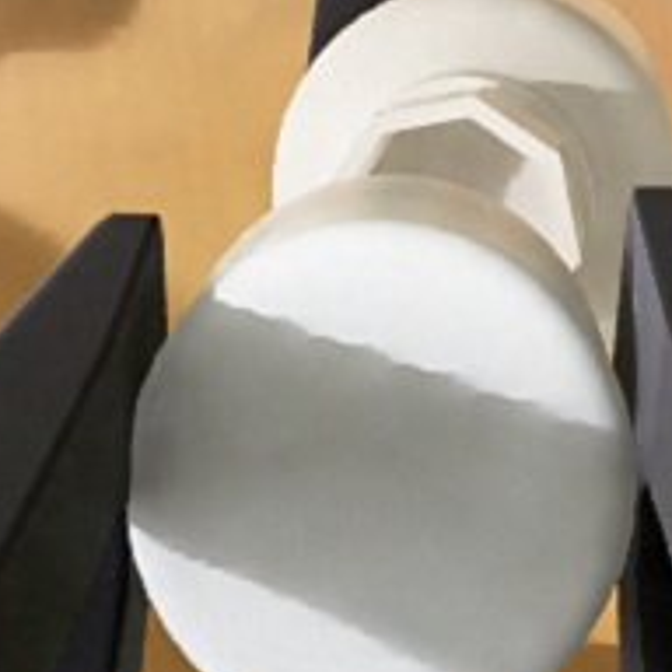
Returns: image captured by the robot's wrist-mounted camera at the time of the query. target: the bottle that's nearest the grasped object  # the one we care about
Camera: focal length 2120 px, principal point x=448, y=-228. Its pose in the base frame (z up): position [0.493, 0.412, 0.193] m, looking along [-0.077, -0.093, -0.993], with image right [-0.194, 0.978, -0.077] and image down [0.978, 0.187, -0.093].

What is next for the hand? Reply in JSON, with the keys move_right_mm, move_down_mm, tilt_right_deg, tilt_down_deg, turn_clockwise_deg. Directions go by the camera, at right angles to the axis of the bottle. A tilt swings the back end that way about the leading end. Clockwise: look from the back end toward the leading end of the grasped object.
{"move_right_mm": 0.6, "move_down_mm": -5.2, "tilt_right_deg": -5, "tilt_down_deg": 0, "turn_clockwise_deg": 0}

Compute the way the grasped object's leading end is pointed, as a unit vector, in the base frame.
[0.02, -0.08, -1.00]

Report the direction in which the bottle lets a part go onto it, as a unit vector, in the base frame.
[0.00, 0.00, -1.00]

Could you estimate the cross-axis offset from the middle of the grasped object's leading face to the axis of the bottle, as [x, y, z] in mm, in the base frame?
[-5.2, -0.4, 0.0]
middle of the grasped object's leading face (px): x=392, y=392
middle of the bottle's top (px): x=448, y=230
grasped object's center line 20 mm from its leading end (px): x=382, y=472
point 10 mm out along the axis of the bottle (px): x=437, y=248
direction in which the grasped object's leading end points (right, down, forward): [0.00, 0.10, 1.00]
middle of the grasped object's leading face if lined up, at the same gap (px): x=403, y=301
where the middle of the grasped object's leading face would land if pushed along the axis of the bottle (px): x=439, y=301
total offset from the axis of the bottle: 5.2 mm
